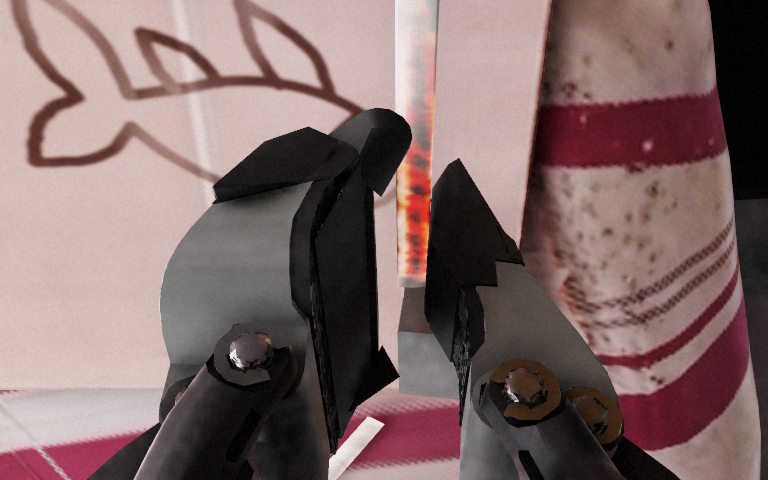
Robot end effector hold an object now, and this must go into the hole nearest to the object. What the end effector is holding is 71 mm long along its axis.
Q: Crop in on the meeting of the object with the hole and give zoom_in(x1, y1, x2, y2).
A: zoom_in(290, 180, 510, 400)
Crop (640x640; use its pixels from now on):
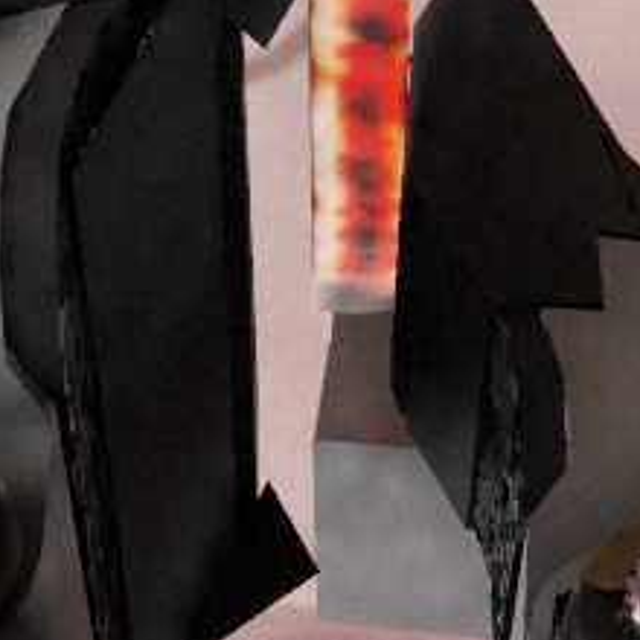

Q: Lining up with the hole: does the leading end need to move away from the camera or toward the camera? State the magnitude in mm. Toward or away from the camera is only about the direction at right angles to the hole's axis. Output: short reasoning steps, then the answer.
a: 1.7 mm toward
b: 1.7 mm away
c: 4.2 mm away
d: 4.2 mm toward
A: Leading end at [356, 308], hole at [449, 357]
Gap along the axis ≈ 7.6 mm
Pushed straight in, it lands at [356, 371]
Its miss has a component of 17.7 px toward the camera
Scale that way ≈ 10.23 px/mm
Offset = 17.7 / 10.23 = 1.7 mm
Answer: b

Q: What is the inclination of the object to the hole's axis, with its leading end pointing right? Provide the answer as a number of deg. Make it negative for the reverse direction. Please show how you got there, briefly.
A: Leading end at [356, 308]
20 mm back along its center line: [358, 113]
If it were straight, that would be at [356, 116]
The difference has a component of 2.4 px right
At about 14.97 px/mm, that's 2.4 / 14.97 = 0.2 mm
Its rear end leans asin(0.2 / 20) = 1° that way, so its leading end points left
Answer: -1

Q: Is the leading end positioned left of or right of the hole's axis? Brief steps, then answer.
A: Leading end at [356, 308], hole at [449, 357]
Gap along the axis ≈ 7.6 mm
Pushed straight in, it lands at [356, 371]
Its miss has a component of 92.9 px left
Scale that way ≈ 13.0 px/mm
Offset = 92.9 / 13.0 = 7.1 mm
Answer: left

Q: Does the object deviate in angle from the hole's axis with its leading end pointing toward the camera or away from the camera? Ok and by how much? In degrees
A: toward, 1 degree

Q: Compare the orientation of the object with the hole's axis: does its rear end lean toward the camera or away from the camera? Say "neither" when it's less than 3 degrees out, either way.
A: neither

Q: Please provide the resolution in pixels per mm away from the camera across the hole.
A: 10.2

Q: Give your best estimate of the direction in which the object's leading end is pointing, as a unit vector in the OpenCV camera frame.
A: [0.02, 0.70, 0.71]

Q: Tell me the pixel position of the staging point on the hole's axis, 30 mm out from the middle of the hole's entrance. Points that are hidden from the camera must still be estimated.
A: [465, 74]

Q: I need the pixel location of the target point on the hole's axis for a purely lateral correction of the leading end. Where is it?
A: [453, 293]
